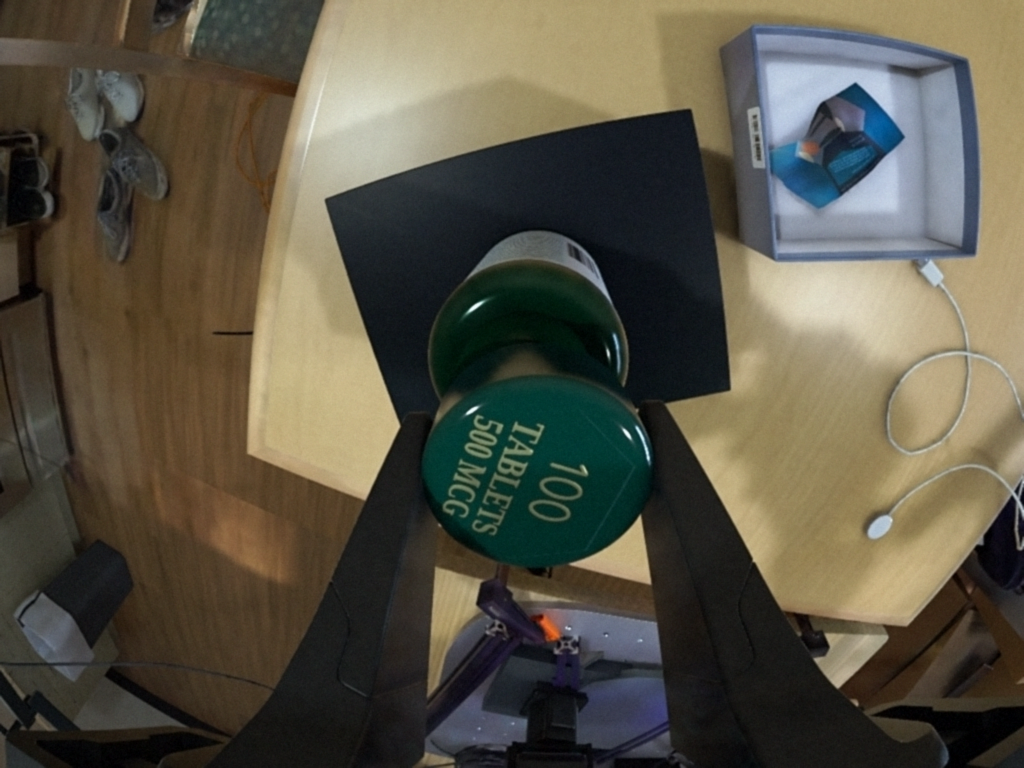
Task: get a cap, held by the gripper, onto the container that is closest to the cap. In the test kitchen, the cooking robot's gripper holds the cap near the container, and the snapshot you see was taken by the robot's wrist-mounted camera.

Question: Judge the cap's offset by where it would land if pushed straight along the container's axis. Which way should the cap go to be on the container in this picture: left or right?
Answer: left

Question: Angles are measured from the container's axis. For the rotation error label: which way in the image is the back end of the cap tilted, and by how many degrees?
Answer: Right, 4°

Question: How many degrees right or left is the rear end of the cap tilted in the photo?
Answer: 4° right.

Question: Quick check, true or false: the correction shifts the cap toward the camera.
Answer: True

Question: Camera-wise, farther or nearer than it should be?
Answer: Farther
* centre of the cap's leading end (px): [536, 436]
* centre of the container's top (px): [519, 411]
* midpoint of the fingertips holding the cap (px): [527, 417]
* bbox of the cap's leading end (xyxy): [436, 341, 635, 513]
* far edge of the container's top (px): [512, 474]
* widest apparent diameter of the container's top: 154 px
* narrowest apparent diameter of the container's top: 135 px
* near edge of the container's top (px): [527, 338]
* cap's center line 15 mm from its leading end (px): [538, 480]
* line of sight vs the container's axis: 28 degrees
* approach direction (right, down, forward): [0.09, -0.41, 0.91]
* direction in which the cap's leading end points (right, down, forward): [0.02, -0.41, 0.91]
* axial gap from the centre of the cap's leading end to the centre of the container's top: 4.2 mm
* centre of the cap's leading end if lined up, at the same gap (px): [517, 421]
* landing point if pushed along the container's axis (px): [537, 425]
